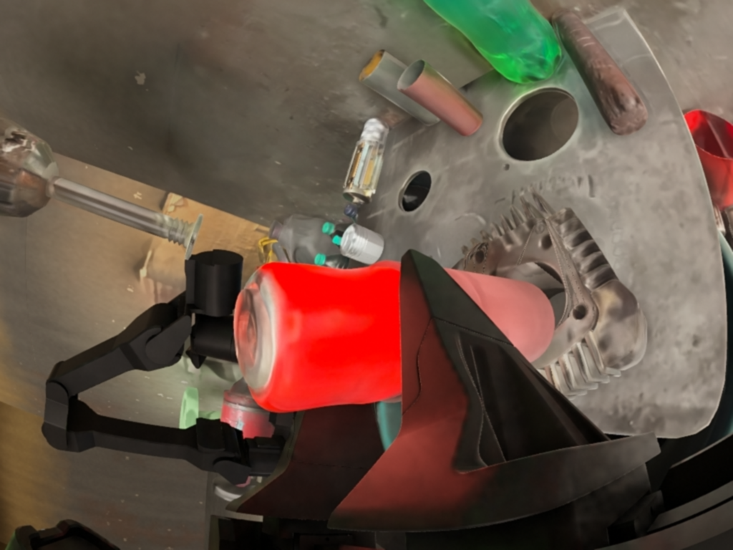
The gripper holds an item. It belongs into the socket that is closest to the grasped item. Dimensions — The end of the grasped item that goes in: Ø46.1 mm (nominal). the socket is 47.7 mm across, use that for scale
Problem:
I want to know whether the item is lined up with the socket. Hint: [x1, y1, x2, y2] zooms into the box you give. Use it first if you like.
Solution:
[290, 110, 700, 520]
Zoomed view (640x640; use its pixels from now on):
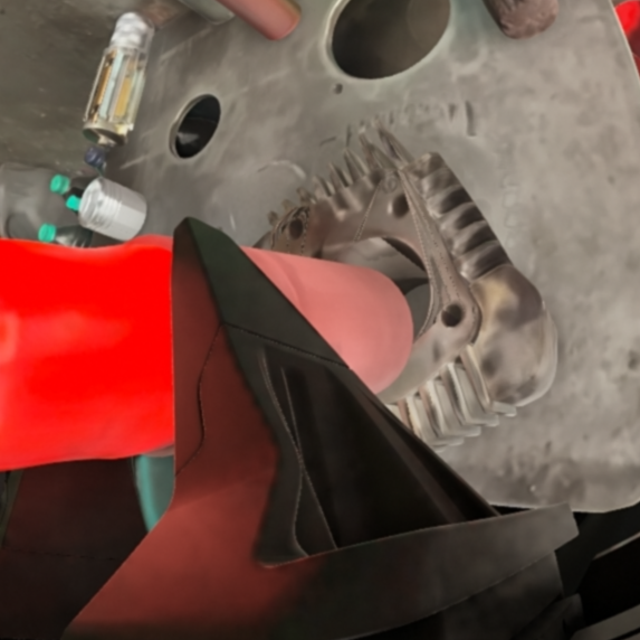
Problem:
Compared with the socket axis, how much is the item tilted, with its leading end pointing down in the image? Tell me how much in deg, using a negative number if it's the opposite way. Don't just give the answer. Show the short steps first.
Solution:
Leading end at [352, 332]
50 mm back along its center line: [271, 339]
If it were straight, that would be at [270, 302]
The difference has a component of 32.6 px down in the image
At about 3.65 px/mm, that's 32.6 / 3.65 = 8.9 mm
Its rear end leans asin(8.9 / 50) = 10° that way, so its leading end points up in the image
Answer: -10
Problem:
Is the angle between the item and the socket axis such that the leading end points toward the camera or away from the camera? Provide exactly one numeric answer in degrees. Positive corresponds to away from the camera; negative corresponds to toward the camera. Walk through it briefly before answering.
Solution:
Leading end at [352, 332]
50 mm back along its center line: [271, 339]
If it were straight, that would be at [270, 302]
The difference has a component of 14.0 px toward the camera
At about 2.82 px/mm, that's 14.0 / 2.82 = 5.0 mm
Its rear end leans asin(5.0 / 50) = 6° that way, so its leading end points away from the camera
Answer: 6
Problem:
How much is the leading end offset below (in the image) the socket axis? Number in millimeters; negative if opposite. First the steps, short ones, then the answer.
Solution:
Leading end at [352, 332], socket at [369, 299]
Gap along the axis ≈ 8.0 mm
Pushed straight in, it lands at [362, 336]
Its miss has a component of 36.5 px down in the image
Scale that way ≈ 2.76 px/mm
Offset = 36.5 / 2.76 = 13.2 mm
Answer: 13.2
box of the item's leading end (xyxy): [299, 266, 412, 397]
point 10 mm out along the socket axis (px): [357, 293]
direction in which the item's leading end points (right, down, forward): [0.80, 0.08, 0.60]
